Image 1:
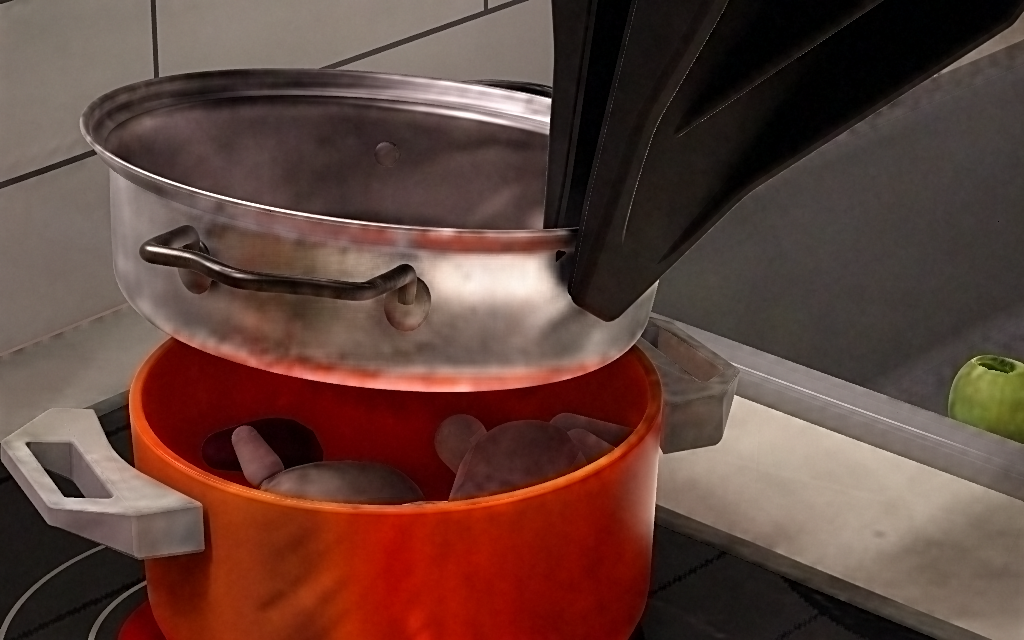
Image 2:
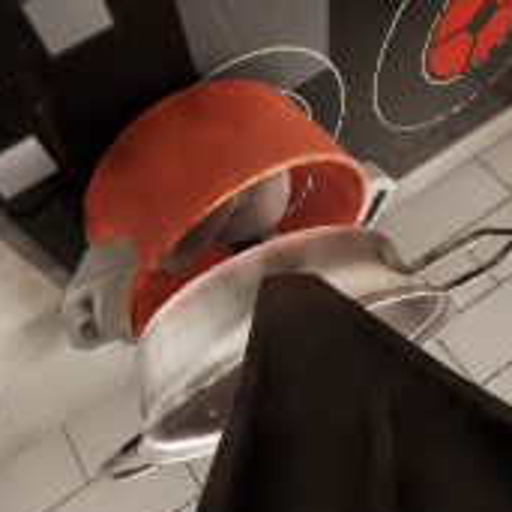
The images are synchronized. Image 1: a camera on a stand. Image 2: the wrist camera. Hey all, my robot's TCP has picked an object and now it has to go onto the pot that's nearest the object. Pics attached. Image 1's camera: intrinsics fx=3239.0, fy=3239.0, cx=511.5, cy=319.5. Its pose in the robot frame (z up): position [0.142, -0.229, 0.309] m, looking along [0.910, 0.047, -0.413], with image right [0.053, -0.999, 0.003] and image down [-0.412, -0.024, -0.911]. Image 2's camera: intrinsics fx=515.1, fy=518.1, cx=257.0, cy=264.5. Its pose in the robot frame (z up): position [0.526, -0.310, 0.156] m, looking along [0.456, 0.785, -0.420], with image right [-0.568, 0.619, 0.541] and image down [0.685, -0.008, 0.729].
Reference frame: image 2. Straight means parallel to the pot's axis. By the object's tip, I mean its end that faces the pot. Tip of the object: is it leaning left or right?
Right.

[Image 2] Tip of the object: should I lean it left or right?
Left.

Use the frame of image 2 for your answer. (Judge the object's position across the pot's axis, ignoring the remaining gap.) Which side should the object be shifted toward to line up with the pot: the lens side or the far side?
the lens side

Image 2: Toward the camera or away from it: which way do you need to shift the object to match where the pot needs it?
Toward
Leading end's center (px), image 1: [377, 317]
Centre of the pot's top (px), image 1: [396, 386]
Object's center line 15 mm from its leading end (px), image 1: [386, 226]
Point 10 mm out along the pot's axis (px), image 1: [395, 327]
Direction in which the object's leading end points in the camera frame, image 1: [-0.11, 0.95, 0.29]
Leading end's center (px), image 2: [264, 302]
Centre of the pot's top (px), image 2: [258, 265]
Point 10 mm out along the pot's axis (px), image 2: [276, 290]
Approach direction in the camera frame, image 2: [-0.54, -0.73, 0.42]
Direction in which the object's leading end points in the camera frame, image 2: [-0.40, -0.81, 0.43]
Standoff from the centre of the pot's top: 7.9 mm
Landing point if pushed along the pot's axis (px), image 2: [250, 283]
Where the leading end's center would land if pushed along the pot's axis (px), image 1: [378, 363]

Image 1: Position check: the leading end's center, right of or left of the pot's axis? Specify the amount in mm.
2.8 mm left

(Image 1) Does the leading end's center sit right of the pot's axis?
No
